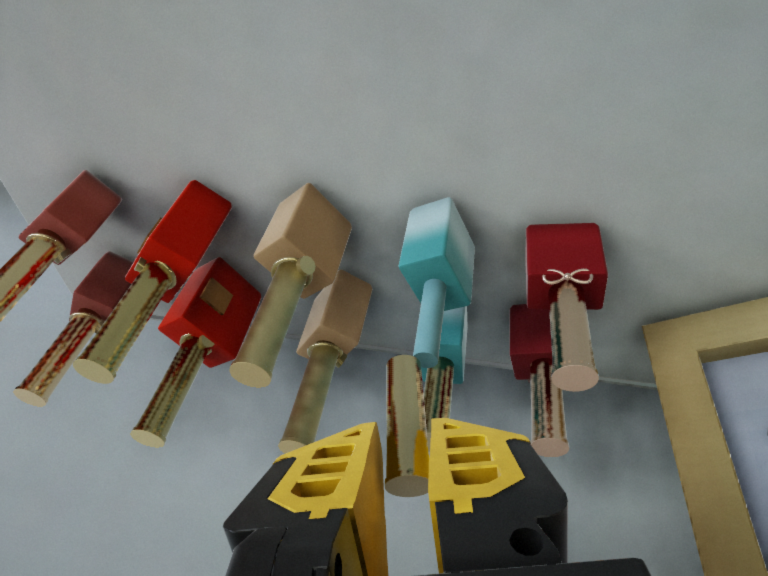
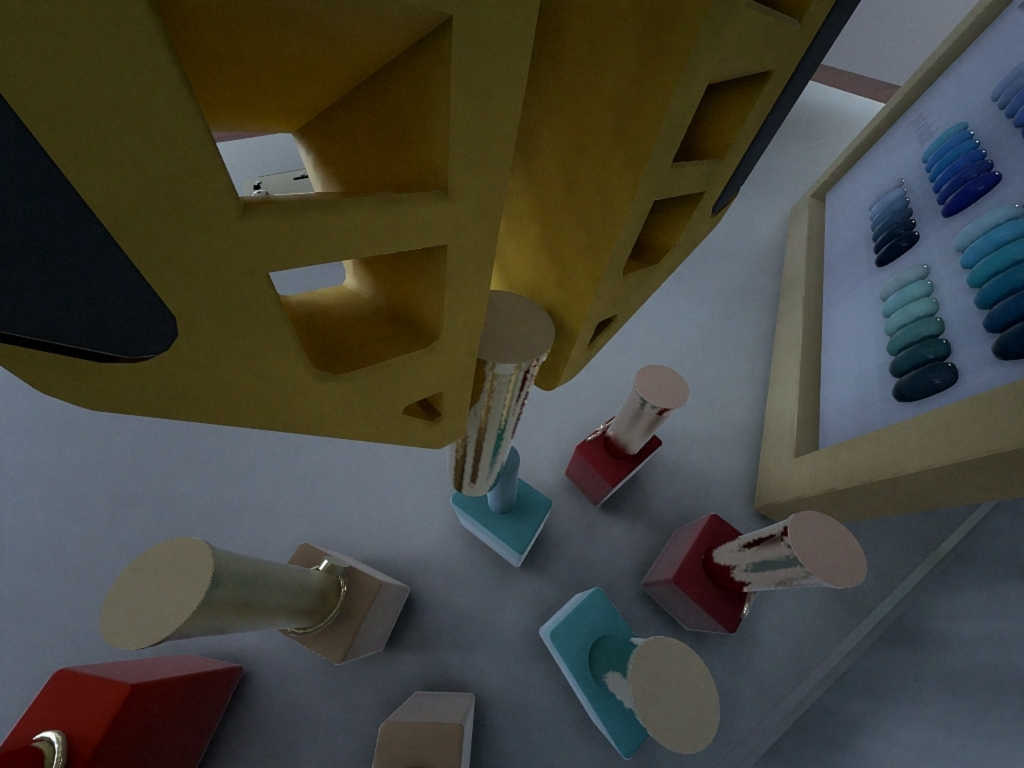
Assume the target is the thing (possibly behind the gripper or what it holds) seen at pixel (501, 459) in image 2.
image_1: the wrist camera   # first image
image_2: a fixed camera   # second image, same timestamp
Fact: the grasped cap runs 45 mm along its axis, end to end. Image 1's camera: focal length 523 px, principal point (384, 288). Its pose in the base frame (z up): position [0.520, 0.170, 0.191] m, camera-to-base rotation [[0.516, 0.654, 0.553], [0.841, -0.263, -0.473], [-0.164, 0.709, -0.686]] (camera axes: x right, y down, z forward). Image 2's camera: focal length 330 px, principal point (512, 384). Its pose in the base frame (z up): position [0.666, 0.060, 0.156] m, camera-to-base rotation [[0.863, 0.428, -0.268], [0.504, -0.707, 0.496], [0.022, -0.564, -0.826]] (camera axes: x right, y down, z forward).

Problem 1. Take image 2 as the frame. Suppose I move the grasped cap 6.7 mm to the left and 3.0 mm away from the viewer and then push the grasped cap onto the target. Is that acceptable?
Not yet. That move goes the wrong way. Swing the grasped cap's back end 9° to the left and 5° toward the viewer, pivoting on its leading end. Move the grasped cap 6.7 mm to the right and 3.0 mm away from the viewer. Then slide it straight on.
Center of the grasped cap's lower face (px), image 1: (403, 365)
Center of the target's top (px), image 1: (425, 360)
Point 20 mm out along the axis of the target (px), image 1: (418, 408)
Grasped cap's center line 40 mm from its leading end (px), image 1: (408, 471)
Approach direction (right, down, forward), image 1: [0.16, -0.71, 0.69]
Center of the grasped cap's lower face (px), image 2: (474, 470)
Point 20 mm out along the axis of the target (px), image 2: (501, 422)
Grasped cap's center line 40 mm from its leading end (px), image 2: (496, 348)
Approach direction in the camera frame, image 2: [-0.02, 0.56, 0.83]
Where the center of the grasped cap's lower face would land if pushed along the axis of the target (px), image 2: (475, 474)
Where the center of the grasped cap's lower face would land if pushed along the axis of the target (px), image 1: (404, 358)
